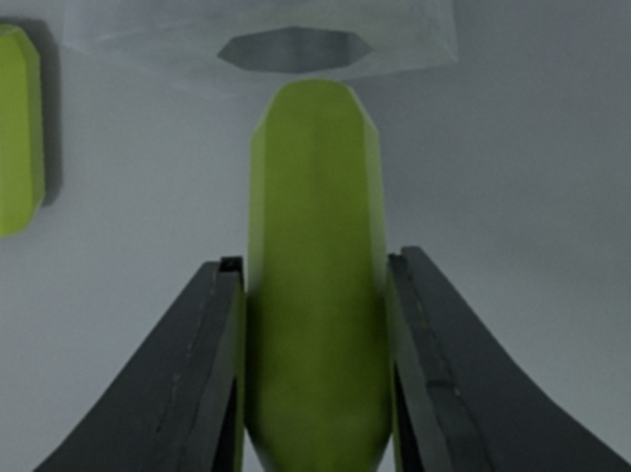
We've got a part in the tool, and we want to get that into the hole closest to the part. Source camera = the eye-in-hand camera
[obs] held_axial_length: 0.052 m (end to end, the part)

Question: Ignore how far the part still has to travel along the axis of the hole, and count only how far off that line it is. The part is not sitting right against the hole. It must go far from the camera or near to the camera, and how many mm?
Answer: Near to the camera, by 5 mm.

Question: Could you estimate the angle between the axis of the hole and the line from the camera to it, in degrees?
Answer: 73

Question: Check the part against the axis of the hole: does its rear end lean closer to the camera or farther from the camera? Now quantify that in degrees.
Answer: 10 degrees closer

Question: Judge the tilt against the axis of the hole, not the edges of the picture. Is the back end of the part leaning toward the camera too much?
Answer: Yes

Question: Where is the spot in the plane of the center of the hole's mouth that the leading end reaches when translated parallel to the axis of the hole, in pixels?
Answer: [312, 60]

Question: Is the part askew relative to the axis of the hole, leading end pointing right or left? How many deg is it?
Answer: 1 degree right

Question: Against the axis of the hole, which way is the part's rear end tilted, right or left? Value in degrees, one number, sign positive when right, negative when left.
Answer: -1

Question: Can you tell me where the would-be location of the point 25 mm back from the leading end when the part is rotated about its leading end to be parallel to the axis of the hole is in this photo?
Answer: [320, 256]

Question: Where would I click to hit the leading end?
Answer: [314, 94]

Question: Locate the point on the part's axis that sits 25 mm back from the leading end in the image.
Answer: [317, 253]
